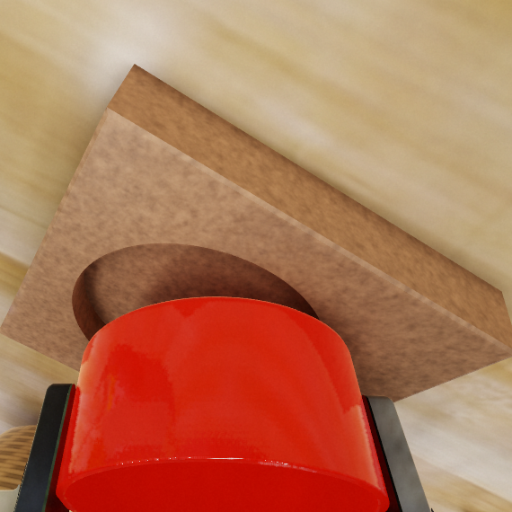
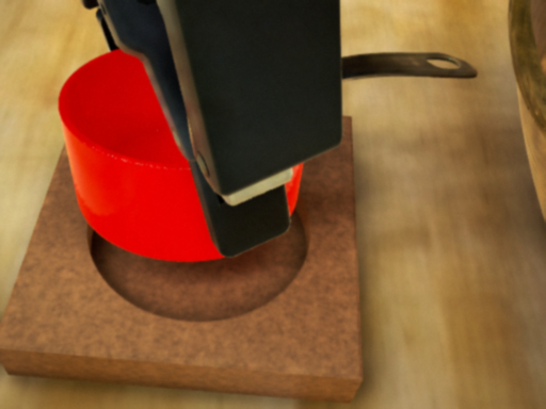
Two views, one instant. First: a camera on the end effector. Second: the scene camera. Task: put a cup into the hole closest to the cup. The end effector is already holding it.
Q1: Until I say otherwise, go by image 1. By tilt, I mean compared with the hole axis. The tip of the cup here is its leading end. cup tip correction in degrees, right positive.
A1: 11.8

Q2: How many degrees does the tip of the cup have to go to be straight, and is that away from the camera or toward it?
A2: 3.3°, away from the camera

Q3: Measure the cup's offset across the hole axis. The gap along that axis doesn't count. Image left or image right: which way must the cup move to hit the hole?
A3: Image left

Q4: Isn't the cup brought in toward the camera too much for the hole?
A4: Yes
